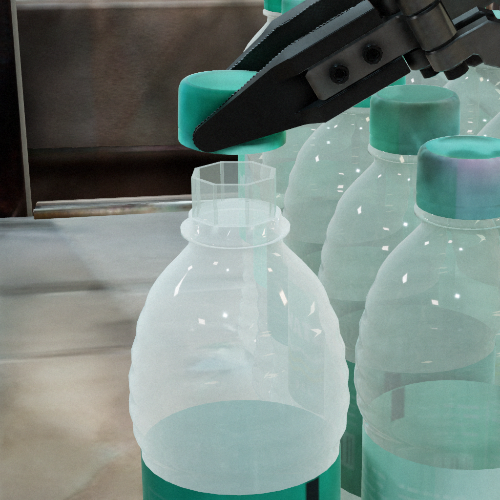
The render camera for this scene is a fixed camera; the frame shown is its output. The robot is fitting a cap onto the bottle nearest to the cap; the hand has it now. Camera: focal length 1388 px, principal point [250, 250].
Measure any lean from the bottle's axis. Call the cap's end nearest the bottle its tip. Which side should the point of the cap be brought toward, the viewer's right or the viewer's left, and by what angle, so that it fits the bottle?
The viewer's right, 2°
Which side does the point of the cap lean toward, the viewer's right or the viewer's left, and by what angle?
The viewer's left, 2°
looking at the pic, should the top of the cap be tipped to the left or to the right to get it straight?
left
